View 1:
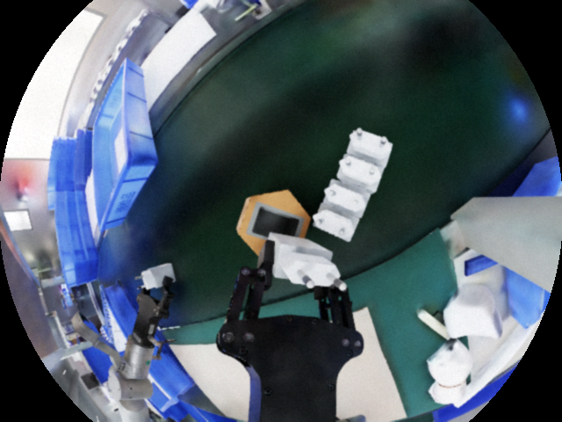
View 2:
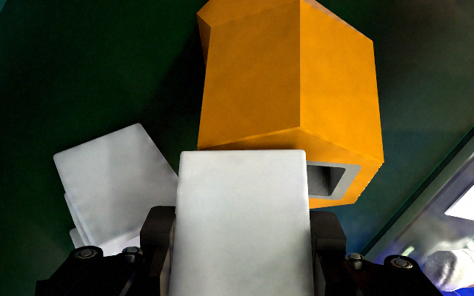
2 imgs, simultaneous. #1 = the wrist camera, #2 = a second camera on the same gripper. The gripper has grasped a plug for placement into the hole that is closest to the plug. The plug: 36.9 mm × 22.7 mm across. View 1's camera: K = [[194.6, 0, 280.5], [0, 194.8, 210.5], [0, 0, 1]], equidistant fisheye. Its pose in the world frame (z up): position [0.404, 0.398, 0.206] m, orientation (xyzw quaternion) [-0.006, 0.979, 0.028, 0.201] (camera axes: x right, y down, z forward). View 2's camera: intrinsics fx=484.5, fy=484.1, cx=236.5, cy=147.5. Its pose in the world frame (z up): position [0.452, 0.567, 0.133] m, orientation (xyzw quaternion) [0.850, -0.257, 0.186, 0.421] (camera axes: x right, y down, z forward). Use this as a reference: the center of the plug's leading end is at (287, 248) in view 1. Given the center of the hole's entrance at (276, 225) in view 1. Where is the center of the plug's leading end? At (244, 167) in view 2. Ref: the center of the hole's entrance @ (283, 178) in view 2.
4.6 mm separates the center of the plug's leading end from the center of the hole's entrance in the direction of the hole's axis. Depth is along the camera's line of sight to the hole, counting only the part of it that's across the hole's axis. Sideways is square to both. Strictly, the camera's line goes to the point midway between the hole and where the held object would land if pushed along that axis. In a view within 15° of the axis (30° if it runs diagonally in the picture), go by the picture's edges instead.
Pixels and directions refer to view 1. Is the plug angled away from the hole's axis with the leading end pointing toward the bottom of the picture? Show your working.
Leading end at (287, 248)
50 mm back along its center line: (305, 265)
If it were straight, that would be at (309, 262)
The difference has a component of 4.0 px toward the bottom of the picture
At about 1.55 px/mm, that's 4.0 / 1.55 = 2.6 mm
Its rear end leans asin(2.6 / 50) = 3° that way, so its leading end points toward the top of the picture
Answer: No
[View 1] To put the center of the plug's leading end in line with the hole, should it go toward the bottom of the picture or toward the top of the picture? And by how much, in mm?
Up, 12.9 mm
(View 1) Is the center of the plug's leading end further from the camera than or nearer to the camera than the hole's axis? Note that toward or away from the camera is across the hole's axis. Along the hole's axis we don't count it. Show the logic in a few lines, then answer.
View 1: leading end at (287, 248), hole at (276, 225)
View 2: leading end at (244, 167), hole at (283, 178)
Let g be the gap along the axis, d the offset away from view 1's camera, and s the offset downward in view 1
s ≈ 12.9 mm
In view 1 it looks 15.6 mm out along the axis: 0.25 g + 0.96 d - 0.15 s = 15.6
In view 2 it looks -3.3 mm out along the axis: 0.9 g - 0.13 d - 0.41 s = -3.3
Solving: g = 4.7 mm, d = 17.0 mm
Answer: Further
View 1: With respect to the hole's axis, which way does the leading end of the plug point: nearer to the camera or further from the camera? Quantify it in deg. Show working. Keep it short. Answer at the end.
Leading end at (287, 248)
50 mm back along its center line: (305, 265)
If it were straight, that would be at (309, 262)
The difference has a component of 2.1 px nearer to the camera
At about 1.37 px/mm, that's 2.1 / 1.37 = 1.5 mm
Its rear end leans asin(1.5 / 50) = 2° that way, so its leading end points further from the camera
Answer: Further, 2°
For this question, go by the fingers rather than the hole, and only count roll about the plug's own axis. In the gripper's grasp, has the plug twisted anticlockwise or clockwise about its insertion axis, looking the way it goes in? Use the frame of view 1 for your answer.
Anticlockwise
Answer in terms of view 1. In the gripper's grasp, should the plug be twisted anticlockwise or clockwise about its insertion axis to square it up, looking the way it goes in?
Clockwise
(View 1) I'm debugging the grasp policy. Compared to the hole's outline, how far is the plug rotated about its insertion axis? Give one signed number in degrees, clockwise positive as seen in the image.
-7°
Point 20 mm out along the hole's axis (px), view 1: (282, 228)
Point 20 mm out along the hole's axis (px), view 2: (282, 234)
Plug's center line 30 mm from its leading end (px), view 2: (242, 260)
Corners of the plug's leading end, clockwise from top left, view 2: (179, 149), (305, 147), (301, 183), (190, 184)
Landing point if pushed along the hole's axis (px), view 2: (244, 154)
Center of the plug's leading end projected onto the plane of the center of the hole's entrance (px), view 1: (285, 247)
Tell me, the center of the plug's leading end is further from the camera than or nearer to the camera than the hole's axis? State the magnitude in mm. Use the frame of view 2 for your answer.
Nearer, 17.0 mm
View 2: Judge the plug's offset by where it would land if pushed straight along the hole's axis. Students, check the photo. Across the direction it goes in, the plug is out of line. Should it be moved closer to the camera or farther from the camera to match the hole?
Farther
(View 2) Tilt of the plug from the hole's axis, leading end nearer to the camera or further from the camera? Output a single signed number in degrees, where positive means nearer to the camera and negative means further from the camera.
-2
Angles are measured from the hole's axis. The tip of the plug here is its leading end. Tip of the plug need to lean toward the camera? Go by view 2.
Yes
